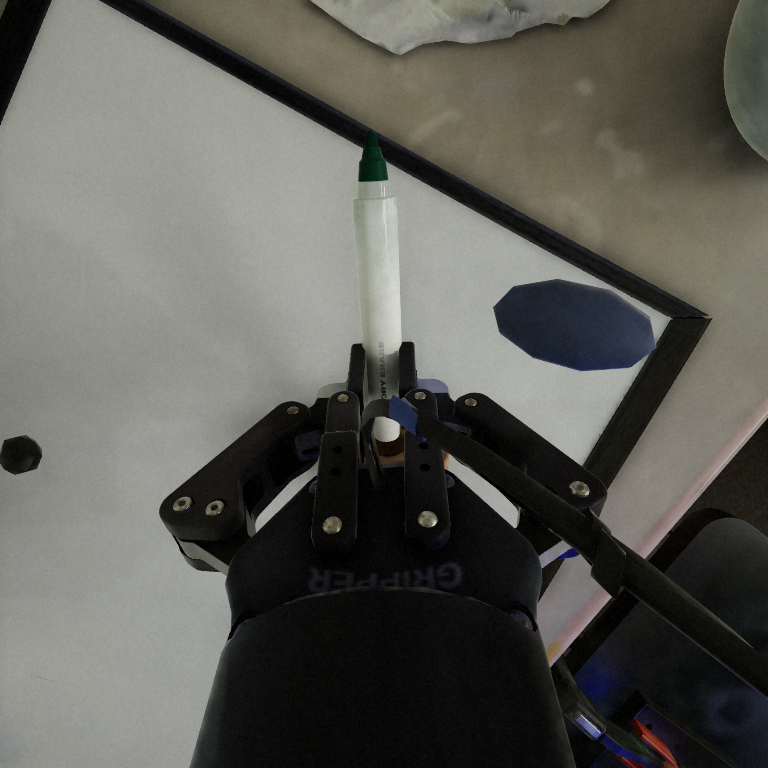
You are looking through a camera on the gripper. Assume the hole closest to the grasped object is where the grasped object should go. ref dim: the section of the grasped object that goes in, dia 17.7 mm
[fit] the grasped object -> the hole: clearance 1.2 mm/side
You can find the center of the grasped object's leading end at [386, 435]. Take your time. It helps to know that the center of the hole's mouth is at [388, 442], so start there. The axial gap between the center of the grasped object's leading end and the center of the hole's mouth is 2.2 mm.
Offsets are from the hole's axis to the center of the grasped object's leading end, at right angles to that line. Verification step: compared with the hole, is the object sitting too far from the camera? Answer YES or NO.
YES
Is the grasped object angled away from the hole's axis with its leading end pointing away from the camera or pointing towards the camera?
Towards
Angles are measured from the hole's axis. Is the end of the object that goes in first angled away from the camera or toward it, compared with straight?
toward
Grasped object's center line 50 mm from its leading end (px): [381, 344]
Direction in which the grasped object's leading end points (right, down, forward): [0.05, 0.88, 0.47]
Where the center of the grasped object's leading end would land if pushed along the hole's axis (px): [386, 438]
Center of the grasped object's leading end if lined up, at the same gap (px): [387, 439]
